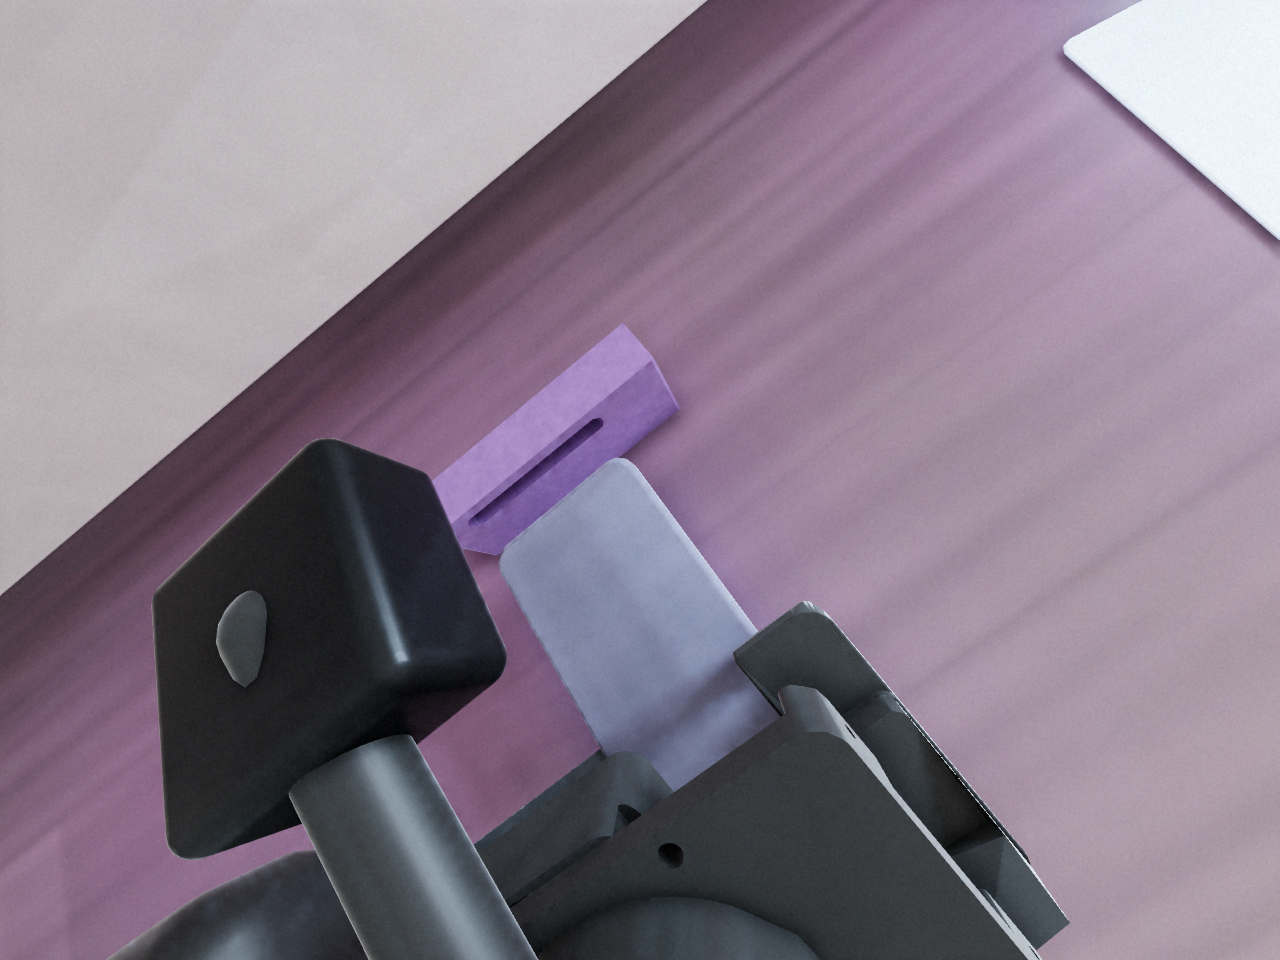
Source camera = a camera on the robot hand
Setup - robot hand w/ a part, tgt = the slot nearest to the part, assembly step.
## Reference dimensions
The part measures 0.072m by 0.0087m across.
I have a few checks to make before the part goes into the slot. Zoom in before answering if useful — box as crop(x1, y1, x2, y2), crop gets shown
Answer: crop(360, 280, 930, 850)
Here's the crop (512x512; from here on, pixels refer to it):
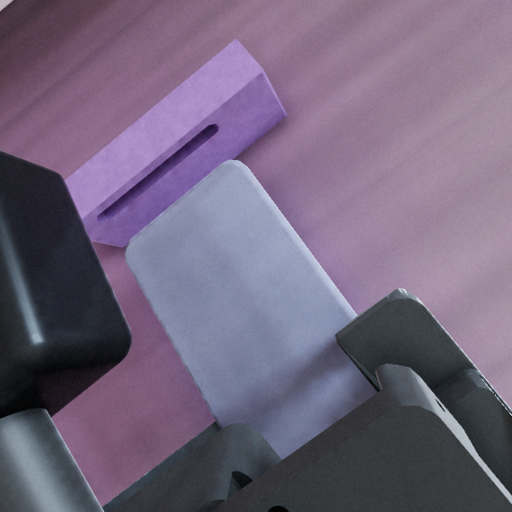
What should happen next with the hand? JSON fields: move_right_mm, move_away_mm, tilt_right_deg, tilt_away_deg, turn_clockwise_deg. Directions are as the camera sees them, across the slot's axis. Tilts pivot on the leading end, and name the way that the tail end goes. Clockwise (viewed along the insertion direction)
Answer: {"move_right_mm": -0.3, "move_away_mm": 0.1, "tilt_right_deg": 0, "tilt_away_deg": -4, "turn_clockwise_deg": 5}
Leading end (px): [176, 202]
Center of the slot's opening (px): [157, 173]
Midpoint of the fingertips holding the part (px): [297, 381]
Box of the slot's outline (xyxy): [97, 123, 218, 221]
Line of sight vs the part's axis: 68.4 deg
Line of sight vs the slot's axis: 59.8 deg
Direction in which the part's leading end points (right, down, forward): [-0.56, -0.76, 0.32]
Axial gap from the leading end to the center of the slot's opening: 18 mm
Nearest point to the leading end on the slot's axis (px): [176, 202]
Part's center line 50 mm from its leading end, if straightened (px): [235, 293]
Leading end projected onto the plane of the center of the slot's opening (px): [158, 173]
